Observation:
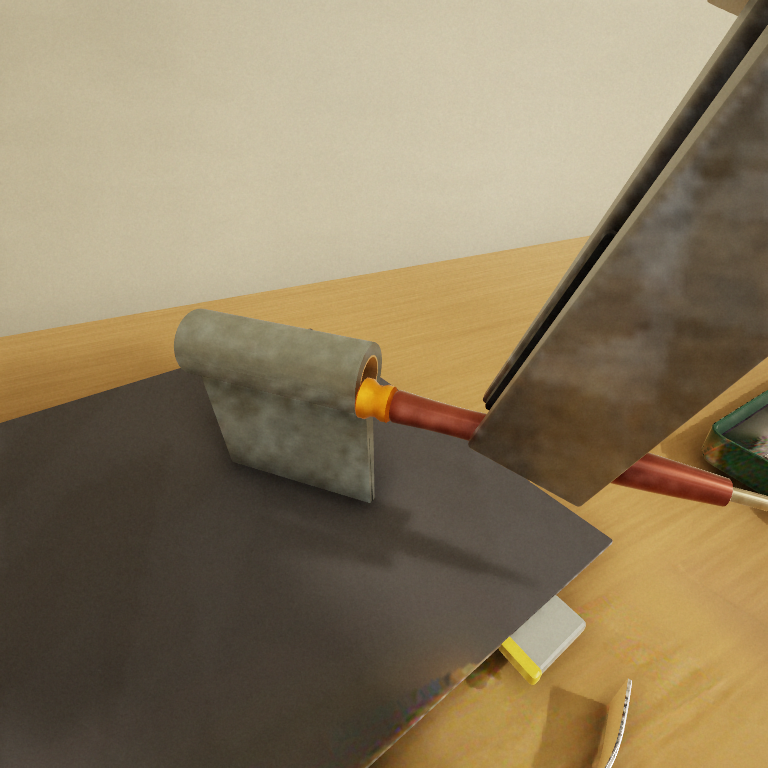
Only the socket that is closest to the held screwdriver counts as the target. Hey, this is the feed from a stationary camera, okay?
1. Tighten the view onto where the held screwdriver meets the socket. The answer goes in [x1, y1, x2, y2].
[300, 310, 530, 540]
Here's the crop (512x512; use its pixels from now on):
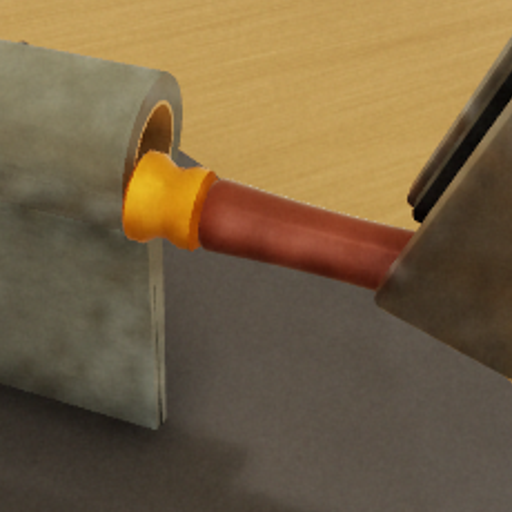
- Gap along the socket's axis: 1.4 mm
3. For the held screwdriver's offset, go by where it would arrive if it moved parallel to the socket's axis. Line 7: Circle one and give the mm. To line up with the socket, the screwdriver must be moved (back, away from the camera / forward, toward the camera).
Back, away from the camera, 7.3 mm
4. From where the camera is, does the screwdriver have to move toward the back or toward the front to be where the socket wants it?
back
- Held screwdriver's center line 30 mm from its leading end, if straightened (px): (371, 248)
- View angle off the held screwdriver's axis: 72.2°
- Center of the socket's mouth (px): (154, 153)
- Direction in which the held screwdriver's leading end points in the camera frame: [-0.93, -0.23, 0.27]
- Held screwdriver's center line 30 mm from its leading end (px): (370, 254)
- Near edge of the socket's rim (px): (138, 149)
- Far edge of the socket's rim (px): (168, 157)
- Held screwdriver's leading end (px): (137, 193)
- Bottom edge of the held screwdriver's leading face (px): (126, 238)
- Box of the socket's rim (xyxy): [135, 104, 171, 202]
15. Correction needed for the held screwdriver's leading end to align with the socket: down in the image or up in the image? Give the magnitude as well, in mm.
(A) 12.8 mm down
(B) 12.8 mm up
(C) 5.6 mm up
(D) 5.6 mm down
C
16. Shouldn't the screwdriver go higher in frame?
Yes
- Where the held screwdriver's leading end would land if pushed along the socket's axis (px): (127, 191)
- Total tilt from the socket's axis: 1.6°
